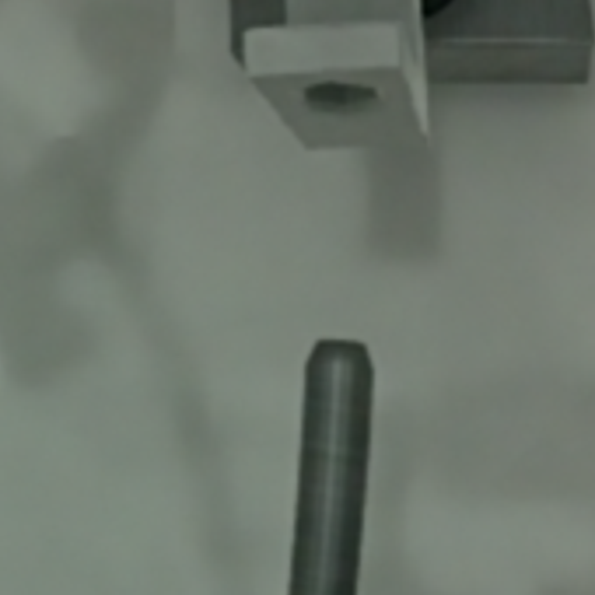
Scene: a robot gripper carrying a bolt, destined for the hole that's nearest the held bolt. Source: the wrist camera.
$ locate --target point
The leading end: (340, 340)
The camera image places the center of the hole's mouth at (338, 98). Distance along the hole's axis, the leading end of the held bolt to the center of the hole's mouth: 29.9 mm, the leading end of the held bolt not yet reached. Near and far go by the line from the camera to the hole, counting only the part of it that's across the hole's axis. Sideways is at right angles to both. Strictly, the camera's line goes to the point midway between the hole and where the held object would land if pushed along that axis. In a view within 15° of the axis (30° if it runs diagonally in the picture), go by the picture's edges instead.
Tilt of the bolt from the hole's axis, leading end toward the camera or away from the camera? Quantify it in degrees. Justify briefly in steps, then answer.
If it were straight, the bolt would be seen about 85° from end-on
It's seen about 86° from end-on
Its rear end leans 86 - 85 = 1° away from the camera, so its leading end points toward the camera
Final answer: Toward, 1°
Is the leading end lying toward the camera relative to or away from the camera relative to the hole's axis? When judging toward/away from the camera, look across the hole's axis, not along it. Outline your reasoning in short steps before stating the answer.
Leading end at (340, 340), hole at (338, 98)
Gap along the axis ≈ 29.9 mm
Pushed straight in, it lands at (337, 83)
Its miss has a component of 15.1 px toward the camera
Scale that way ≈ 2.75 px/mm
Offset = 15.1 / 2.75 = 5.5 mm
Final answer: Toward
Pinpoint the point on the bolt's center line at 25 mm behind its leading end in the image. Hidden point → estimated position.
(325, 564)
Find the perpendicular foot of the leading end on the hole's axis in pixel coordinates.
(340, 345)
